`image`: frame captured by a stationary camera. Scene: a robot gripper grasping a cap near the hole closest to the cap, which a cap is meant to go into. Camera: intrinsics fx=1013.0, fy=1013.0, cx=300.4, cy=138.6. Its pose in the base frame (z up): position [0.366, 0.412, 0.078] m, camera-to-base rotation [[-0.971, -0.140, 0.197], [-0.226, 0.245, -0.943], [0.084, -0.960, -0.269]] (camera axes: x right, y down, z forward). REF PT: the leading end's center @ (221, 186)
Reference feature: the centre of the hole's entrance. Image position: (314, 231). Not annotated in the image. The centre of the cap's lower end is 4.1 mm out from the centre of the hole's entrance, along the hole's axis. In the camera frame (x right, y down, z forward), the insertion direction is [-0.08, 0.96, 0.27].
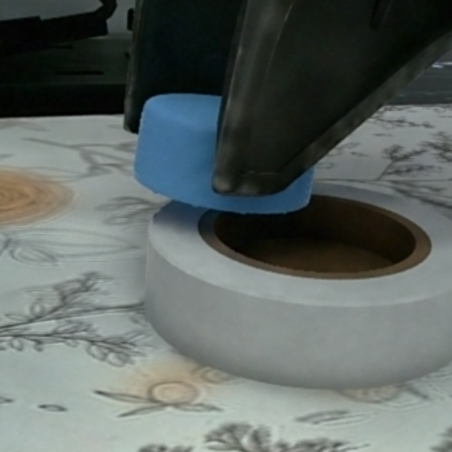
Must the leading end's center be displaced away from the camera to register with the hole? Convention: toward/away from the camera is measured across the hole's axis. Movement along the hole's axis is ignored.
No

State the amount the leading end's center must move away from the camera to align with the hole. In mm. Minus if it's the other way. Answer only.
-8.8

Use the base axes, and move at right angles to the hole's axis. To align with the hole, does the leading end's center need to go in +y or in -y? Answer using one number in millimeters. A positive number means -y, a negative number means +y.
-4.6

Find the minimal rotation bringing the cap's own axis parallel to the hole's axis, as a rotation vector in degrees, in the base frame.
[-5, 4, 0]

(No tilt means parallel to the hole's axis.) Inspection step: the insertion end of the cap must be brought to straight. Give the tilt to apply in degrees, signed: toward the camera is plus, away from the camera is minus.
-4°

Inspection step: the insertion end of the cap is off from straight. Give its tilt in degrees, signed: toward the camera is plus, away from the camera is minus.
4°

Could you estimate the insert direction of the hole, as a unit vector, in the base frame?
[0.00, 0.00, -1.00]

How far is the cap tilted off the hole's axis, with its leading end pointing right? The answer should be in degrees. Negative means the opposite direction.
-5

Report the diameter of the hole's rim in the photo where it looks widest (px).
203 px

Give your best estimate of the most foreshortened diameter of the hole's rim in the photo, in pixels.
73 px

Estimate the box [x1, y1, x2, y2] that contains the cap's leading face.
[132, 161, 308, 215]

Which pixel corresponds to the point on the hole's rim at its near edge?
(316, 272)

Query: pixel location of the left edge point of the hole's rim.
(213, 224)

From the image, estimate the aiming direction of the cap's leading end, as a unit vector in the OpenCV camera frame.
[-0.17, 0.96, 0.20]

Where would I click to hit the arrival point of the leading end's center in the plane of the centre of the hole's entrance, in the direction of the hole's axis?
(220, 207)

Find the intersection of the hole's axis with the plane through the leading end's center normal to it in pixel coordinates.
(316, 210)

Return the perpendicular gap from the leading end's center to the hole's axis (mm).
19.5 mm
